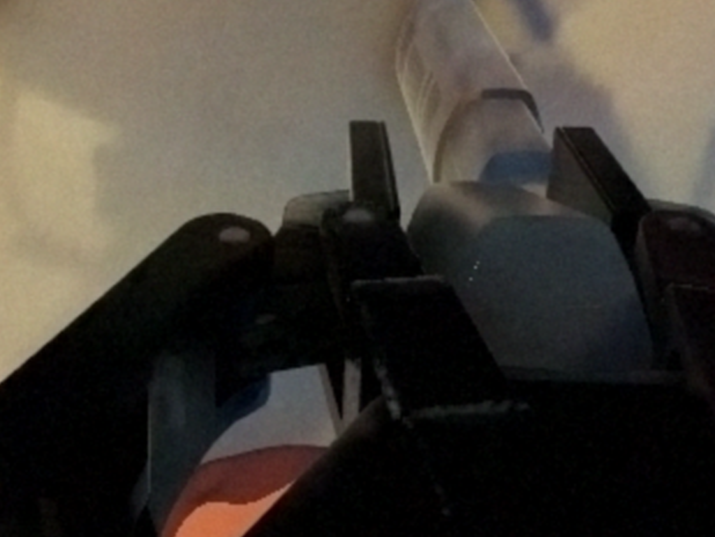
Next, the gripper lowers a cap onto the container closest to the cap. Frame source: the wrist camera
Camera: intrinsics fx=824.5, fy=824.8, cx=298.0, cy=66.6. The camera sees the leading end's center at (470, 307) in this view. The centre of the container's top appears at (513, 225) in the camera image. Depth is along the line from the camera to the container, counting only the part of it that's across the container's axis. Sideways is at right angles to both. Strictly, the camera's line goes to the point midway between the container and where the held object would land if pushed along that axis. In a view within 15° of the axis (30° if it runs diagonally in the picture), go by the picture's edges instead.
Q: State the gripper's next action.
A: Tilt the cap's tail end 10 degrees left and 26 degrees away from the camera, pivoting on its leading end. Shift the cap 13.8 mm right and 19.3 mm away from the camera. Then guide it straight on.
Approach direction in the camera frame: [-0.02, -0.42, 0.91]
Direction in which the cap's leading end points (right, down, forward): [-0.02, 0.04, 1.00]
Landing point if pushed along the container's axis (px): (432, 180)
